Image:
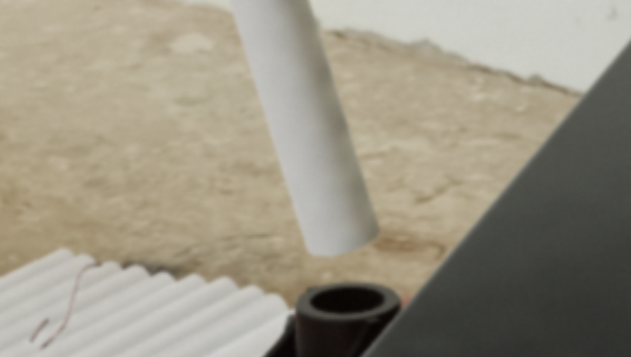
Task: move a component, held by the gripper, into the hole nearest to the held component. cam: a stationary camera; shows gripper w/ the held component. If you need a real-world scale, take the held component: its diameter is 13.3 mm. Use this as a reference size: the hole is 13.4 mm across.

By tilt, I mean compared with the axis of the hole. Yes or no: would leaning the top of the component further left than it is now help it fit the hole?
no
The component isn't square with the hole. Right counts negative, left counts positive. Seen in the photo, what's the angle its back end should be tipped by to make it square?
-13°
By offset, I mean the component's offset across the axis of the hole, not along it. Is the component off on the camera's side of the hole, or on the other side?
the camera's side
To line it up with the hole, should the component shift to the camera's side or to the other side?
the other side
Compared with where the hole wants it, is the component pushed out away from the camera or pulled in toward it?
Pulled in
